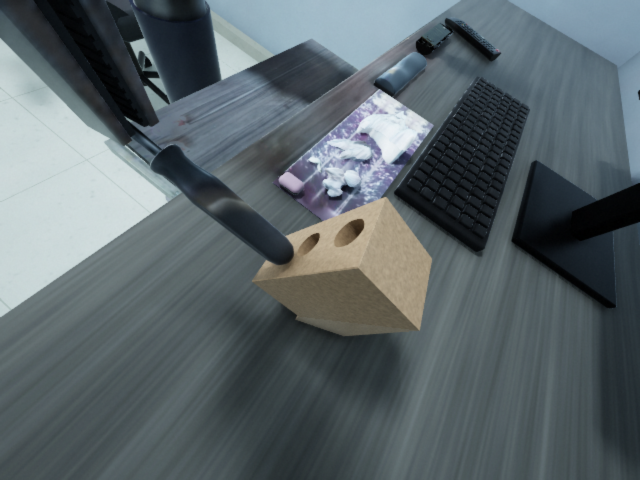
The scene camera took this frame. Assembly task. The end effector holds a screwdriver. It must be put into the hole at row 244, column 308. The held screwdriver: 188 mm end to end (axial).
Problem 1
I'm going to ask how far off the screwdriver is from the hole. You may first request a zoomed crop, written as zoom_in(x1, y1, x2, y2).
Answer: zoom_in(190, 180, 350, 340)
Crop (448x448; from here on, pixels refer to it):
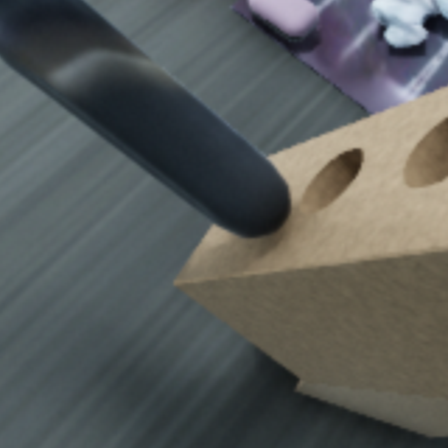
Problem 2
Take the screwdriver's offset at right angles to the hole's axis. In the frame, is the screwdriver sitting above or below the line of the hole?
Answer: Below
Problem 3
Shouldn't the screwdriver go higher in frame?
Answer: Yes
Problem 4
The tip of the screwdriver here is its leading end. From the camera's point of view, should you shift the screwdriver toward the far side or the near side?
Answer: The near side
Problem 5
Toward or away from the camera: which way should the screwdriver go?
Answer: Toward the camera
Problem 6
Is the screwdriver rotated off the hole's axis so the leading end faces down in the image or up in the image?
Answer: up
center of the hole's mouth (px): (331, 180)
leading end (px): (280, 222)
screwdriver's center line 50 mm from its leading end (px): (102, 78)
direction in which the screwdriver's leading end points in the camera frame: [0.67, 0.62, 0.41]
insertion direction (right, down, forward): [0.65, 0.65, 0.39]
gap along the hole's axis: 0.4 mm
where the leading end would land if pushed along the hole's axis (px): (281, 223)
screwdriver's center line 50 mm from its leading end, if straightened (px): (107, 72)
